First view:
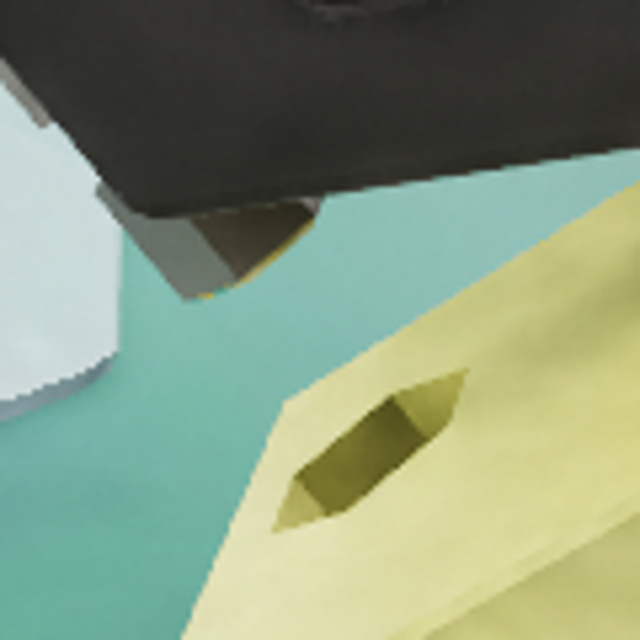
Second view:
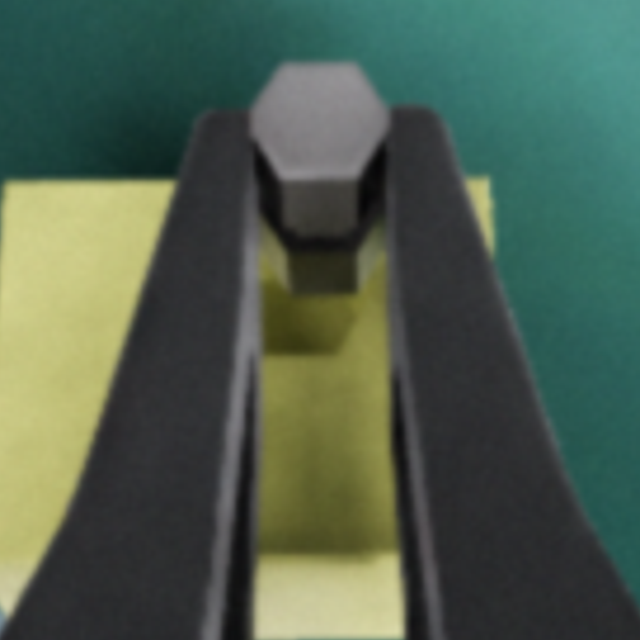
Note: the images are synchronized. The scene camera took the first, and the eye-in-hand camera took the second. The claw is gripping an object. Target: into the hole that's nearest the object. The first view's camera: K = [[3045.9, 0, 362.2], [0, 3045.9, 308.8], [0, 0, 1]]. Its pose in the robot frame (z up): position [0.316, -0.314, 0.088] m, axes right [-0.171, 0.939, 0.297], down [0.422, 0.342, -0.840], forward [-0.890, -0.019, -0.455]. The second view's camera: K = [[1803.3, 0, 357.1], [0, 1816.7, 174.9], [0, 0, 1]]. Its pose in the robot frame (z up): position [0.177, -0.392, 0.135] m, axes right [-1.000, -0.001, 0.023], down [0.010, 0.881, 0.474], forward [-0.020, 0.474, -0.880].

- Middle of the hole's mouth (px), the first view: (369, 451)
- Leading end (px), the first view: (266, 248)
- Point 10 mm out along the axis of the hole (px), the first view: (250, 303)
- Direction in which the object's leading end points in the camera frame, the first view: [0.61, 0.75, 0.25]
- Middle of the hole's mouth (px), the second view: (295, 287)
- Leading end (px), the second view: (323, 246)
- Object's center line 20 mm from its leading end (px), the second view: (318, 115)
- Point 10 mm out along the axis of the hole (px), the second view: (293, 235)
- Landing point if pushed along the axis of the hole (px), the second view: (323, 306)
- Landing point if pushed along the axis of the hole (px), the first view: (400, 415)
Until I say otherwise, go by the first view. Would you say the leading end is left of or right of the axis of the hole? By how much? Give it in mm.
Right, 2 mm
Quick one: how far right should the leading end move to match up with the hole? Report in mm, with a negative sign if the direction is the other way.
-2
